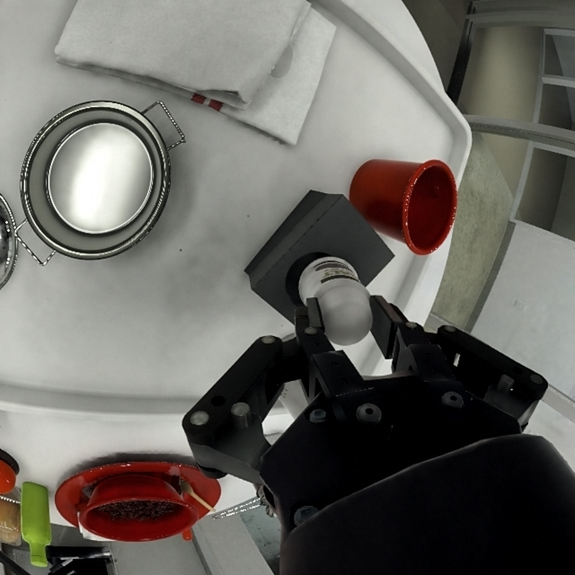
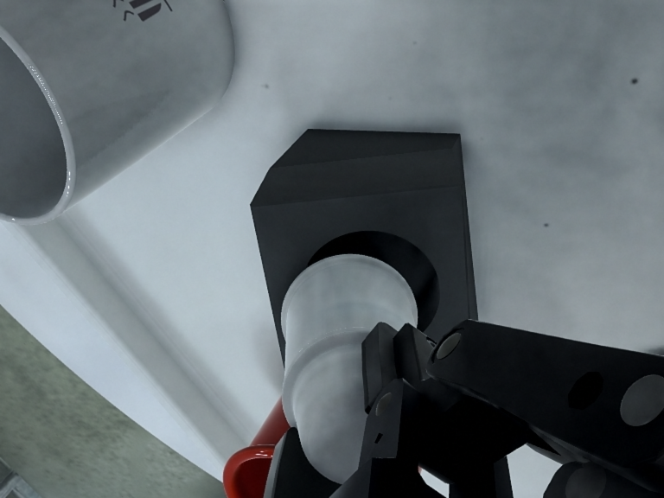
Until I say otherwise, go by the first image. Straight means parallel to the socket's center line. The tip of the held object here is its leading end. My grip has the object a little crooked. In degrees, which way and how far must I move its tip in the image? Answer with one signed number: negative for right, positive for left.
9°
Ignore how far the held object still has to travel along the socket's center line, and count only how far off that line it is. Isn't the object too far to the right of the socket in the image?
Yes
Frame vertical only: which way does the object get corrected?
Toward the top
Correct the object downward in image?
No
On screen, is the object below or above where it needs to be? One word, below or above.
below
